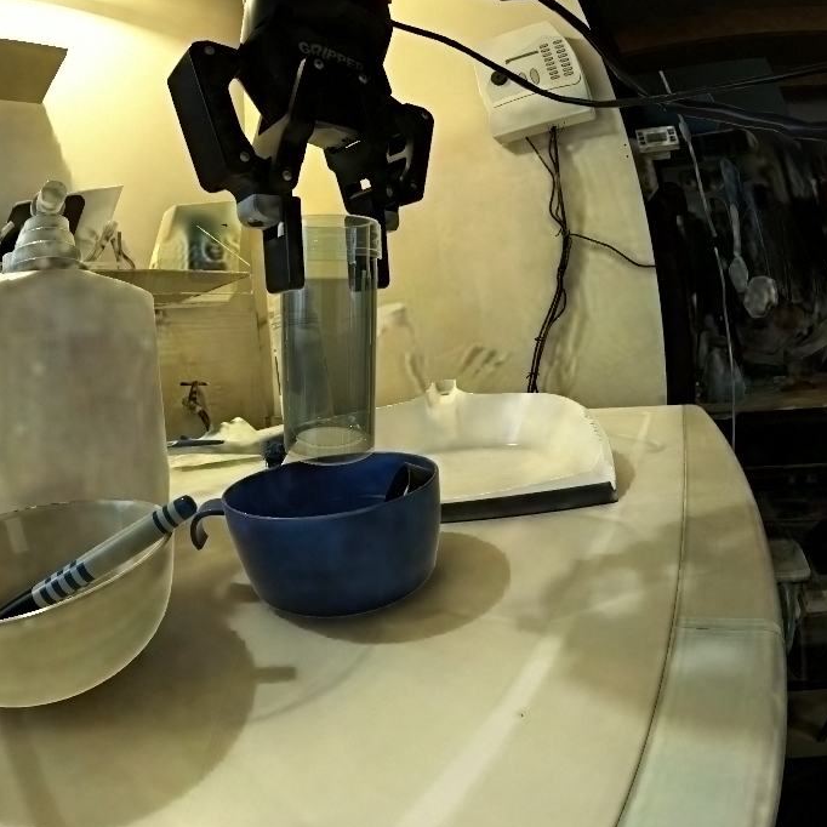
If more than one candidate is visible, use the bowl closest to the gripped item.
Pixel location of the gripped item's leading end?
(329, 449)
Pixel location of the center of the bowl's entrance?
(328, 478)
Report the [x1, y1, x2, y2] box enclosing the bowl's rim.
[225, 452, 434, 517]
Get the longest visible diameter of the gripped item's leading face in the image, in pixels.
90
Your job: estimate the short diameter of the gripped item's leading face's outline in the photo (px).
32
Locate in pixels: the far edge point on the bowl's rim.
(326, 456)
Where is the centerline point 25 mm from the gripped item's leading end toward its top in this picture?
(329, 397)
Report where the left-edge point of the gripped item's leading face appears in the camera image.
(284, 450)
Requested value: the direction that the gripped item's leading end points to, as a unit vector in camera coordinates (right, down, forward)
[-0.01, 0.98, 0.22]
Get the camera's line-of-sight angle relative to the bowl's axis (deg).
75
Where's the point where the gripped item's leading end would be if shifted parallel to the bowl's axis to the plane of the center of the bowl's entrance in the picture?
(334, 481)
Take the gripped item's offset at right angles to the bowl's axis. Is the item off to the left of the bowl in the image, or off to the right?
It's off to the right.
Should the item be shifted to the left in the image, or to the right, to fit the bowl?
It should be shifted to the left.
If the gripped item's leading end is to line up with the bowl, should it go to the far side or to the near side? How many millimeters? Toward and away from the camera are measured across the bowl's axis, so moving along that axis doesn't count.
Unclear from this view: probably between 2 mm to the far side and 13 mm to the far side. I'd look again from closer, or from another side.
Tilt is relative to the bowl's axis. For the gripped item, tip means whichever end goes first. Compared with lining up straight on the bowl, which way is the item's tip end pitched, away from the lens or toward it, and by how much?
Away from the lens, 10°
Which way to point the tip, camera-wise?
Toward the camera.
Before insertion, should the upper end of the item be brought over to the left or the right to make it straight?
left
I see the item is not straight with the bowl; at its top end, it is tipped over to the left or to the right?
It is tipped to the right.
